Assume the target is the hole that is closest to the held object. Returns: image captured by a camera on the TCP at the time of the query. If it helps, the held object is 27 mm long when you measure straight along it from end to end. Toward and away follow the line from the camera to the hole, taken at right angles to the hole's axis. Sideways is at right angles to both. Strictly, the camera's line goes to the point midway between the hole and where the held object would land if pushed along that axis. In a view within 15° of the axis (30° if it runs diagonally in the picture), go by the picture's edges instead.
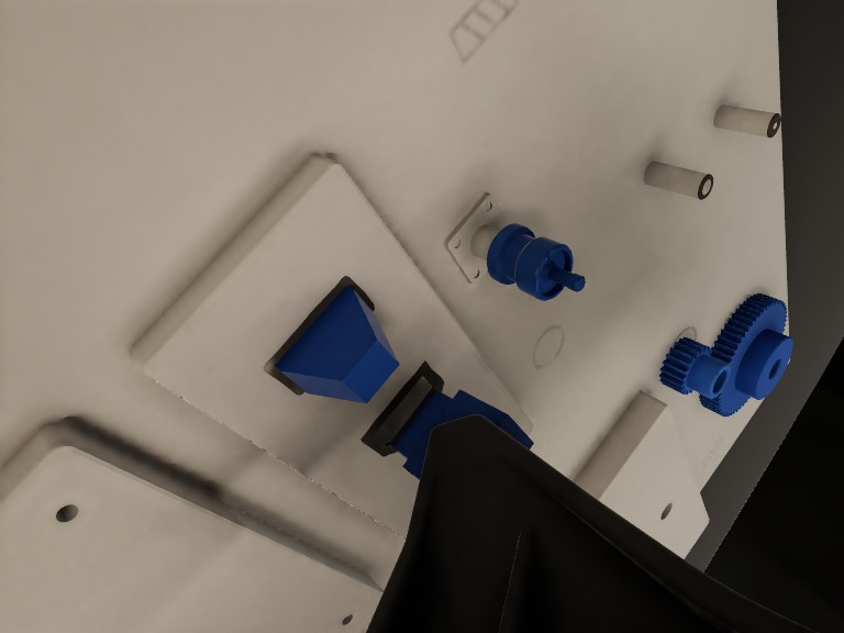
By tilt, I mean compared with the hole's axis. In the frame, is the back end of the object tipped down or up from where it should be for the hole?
up
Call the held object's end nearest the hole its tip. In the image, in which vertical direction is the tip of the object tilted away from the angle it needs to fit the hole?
Down
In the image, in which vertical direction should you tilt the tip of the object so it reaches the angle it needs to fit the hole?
Up
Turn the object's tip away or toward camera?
toward
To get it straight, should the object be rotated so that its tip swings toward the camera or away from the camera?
Toward the camera
